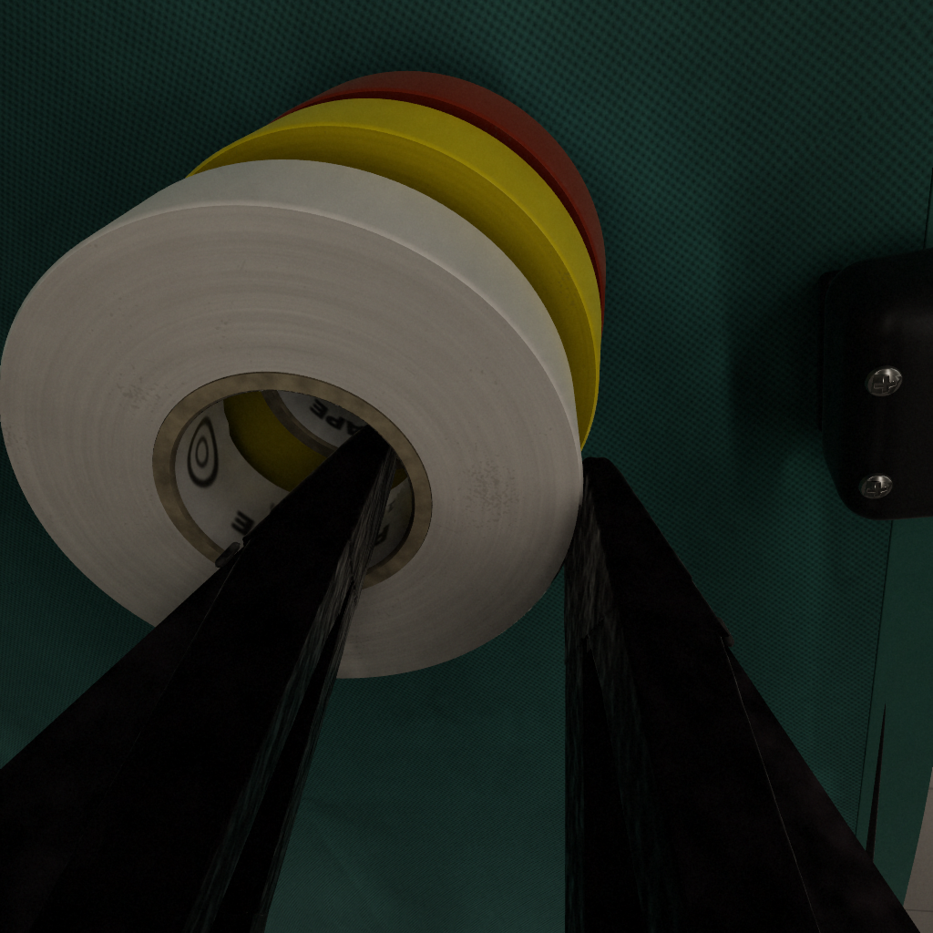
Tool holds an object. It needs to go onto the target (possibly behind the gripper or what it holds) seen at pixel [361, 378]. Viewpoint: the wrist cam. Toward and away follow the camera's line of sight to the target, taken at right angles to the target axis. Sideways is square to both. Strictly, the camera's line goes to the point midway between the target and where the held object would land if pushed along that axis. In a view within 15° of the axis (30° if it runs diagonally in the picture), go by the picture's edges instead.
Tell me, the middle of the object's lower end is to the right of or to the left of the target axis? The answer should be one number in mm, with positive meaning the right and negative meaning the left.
-1.3

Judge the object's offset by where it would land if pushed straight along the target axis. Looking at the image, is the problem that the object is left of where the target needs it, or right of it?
It's left of it.

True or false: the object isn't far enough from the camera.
False

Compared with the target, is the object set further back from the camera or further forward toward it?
Further back

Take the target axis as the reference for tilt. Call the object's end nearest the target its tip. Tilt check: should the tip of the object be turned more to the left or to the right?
right

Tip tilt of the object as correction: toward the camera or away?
As correction, the tip should be tilted 4° toward the camera.

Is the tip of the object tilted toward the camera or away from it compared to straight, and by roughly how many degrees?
Away from the camera, 4°
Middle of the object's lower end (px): (324, 421)
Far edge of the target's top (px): (275, 518)
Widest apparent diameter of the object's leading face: 517 px
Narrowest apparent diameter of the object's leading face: 419 px
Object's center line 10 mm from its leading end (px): (309, 458)
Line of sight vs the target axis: 34°
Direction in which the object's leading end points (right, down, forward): [0.06, -0.58, 0.81]
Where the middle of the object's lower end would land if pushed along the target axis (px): (344, 390)
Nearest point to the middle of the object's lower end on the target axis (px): (342, 409)
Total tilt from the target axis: 6°
